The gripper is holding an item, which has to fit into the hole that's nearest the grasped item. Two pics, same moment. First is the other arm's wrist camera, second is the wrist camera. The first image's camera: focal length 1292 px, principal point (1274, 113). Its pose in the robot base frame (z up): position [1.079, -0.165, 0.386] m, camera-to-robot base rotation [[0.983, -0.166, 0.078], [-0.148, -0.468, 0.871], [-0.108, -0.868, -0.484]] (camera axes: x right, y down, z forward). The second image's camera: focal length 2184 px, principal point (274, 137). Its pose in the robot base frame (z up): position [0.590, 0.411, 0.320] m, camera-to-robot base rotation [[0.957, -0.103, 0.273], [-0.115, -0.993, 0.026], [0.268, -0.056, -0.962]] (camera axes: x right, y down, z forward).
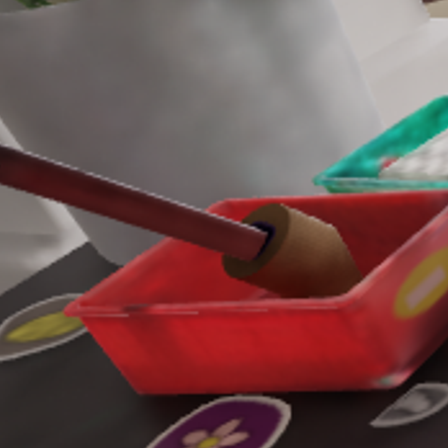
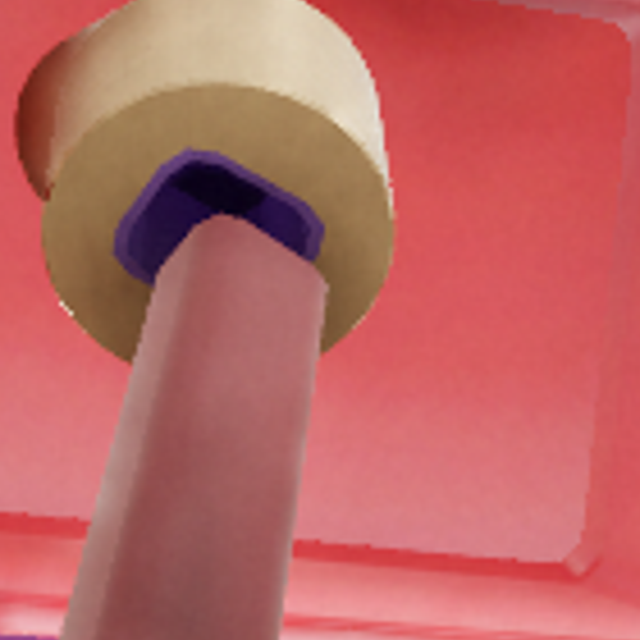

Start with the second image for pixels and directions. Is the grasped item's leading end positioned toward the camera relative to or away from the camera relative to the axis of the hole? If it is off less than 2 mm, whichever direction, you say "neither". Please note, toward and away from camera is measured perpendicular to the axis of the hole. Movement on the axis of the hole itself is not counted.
Away
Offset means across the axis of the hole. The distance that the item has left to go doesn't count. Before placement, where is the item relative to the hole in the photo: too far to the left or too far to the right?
It's too far to the right.
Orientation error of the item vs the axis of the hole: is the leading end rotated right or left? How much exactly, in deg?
Right, 7 degrees
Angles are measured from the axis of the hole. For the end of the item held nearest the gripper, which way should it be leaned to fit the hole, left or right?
right
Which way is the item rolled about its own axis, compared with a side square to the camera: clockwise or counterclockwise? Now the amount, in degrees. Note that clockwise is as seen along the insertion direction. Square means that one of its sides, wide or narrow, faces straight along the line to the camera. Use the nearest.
Clockwise, 25 degrees
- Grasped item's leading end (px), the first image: (252, 244)
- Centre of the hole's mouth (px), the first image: (255, 240)
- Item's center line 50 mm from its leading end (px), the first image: (132, 206)
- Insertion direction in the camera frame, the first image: [0.28, 0.45, 0.85]
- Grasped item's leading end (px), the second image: (240, 288)
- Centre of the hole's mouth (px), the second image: (218, 239)
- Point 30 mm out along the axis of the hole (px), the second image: (219, 399)
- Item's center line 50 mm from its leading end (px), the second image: (179, 585)
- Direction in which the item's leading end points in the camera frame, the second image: [0.09, -0.45, 0.89]
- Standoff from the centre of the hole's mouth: 2.8 mm
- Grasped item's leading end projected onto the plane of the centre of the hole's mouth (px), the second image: (239, 275)
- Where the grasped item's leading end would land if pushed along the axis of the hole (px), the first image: (257, 247)
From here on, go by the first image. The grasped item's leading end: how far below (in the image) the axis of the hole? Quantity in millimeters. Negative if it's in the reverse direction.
2.5
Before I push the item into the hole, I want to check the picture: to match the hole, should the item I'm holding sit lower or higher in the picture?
higher
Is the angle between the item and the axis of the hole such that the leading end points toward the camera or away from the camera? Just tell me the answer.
Toward
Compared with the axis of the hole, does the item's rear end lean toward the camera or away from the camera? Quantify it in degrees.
Away, 6 degrees
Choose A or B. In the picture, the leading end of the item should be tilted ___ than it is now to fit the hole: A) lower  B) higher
A
